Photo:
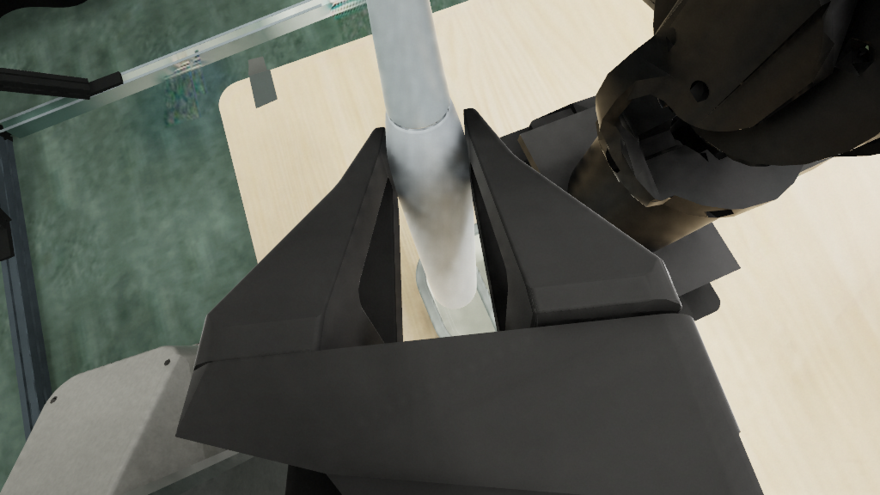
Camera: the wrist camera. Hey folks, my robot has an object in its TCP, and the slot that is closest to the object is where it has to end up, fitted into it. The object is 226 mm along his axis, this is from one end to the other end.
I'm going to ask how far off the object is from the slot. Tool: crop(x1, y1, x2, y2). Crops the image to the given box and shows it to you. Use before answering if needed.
crop(380, 210, 550, 380)
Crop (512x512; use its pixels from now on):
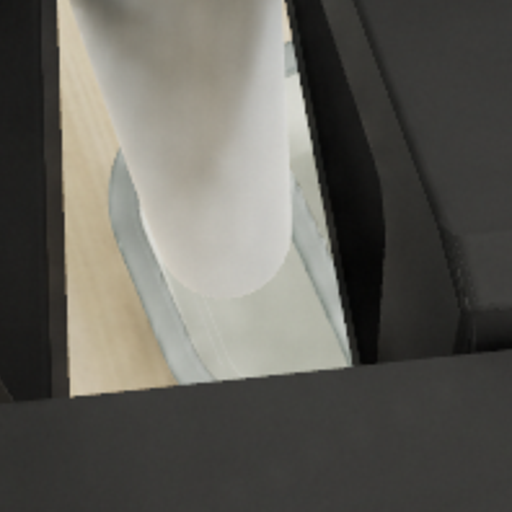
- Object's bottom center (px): (224,235)
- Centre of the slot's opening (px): (230,261)
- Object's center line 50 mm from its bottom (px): (204,135)
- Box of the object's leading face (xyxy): [159, 173, 290, 300]
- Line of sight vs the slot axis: 7°

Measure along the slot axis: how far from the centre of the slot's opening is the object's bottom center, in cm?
Hard to tell from nearly end-on: roughly 2.20 to 5.00 cm. A look from the side would settle it.
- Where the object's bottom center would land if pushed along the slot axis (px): (230,258)
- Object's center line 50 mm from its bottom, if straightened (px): (212,188)

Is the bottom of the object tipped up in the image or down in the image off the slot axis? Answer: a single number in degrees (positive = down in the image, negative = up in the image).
9

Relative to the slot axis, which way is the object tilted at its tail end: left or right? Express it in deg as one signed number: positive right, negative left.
-1
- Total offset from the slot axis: 0.05 cm
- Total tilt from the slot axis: 10°
